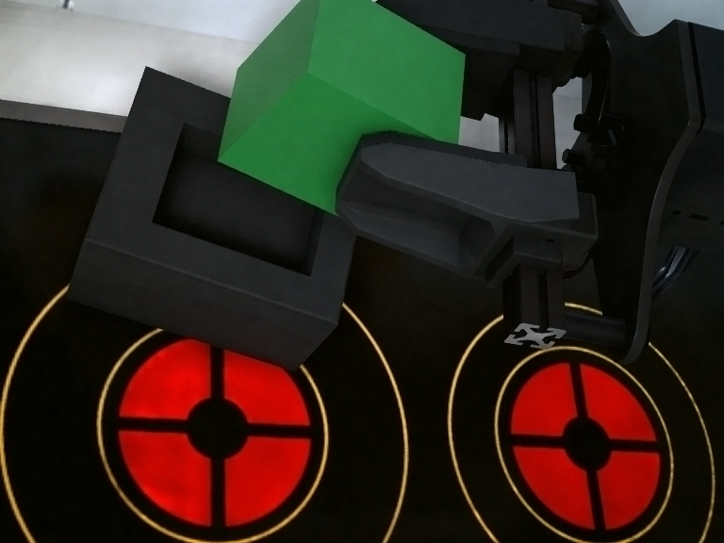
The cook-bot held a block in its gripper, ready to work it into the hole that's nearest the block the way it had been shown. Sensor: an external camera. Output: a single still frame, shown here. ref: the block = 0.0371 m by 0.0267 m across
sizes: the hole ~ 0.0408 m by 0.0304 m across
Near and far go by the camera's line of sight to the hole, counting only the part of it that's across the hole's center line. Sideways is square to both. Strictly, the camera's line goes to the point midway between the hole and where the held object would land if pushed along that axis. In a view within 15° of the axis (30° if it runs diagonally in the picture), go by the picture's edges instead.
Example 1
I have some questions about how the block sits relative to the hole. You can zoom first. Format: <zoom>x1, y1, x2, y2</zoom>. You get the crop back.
<zoom>70, 0, 450, 380</zoom>
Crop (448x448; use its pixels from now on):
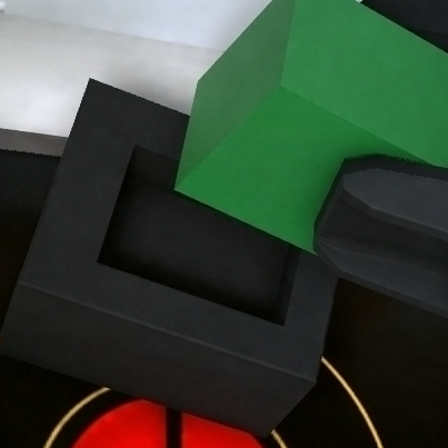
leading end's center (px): [267, 173]
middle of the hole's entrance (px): [208, 234]
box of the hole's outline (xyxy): [96, 144, 310, 326]
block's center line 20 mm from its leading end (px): [322, 124]
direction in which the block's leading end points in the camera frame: [-0.56, 0.37, 0.75]
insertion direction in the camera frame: [-0.36, 0.41, 0.84]
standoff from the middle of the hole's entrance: 23 mm
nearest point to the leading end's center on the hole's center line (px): [240, 178]
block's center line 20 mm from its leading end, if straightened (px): [301, 118]
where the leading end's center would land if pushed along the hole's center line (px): [234, 229]
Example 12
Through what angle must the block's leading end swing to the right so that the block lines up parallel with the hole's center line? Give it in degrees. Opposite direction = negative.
12
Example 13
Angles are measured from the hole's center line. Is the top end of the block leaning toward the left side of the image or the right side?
Right side
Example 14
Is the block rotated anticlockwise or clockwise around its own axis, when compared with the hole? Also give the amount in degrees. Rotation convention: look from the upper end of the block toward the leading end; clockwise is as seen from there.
anticlockwise, 3 degrees
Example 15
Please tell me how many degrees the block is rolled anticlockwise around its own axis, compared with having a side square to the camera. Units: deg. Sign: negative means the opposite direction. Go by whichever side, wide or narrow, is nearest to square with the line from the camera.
30
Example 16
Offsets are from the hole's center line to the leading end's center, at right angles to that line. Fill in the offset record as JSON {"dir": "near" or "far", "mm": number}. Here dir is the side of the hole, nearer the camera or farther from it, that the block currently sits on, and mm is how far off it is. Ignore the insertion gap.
{"dir": "far", "mm": 5}
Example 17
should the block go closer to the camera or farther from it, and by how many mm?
closer to the camera, 5 mm
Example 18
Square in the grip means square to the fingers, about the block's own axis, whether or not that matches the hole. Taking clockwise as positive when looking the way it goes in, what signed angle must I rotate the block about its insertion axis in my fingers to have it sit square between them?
-4°
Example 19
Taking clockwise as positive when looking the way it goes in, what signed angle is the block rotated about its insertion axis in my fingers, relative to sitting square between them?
4°
